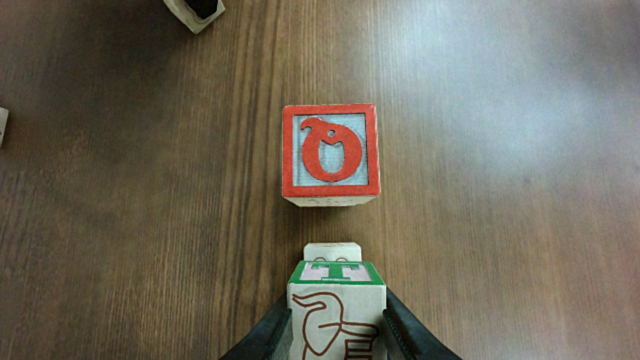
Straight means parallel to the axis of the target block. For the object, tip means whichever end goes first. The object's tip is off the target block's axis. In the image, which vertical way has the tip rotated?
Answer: Up

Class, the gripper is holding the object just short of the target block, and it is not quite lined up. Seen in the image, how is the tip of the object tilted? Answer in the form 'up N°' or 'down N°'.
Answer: up 5°

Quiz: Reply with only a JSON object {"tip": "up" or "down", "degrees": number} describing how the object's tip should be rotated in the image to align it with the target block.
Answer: {"tip": "down", "degrees": 5}

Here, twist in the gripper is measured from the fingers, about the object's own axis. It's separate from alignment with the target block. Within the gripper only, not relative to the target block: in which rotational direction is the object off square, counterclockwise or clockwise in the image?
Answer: Clockwise

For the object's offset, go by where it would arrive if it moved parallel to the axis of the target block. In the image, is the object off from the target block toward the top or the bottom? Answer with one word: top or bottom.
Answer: bottom

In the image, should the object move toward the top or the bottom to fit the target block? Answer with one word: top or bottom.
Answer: top

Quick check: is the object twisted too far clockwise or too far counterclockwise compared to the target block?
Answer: clockwise

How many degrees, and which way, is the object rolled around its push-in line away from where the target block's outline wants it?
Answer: 2° clockwise.
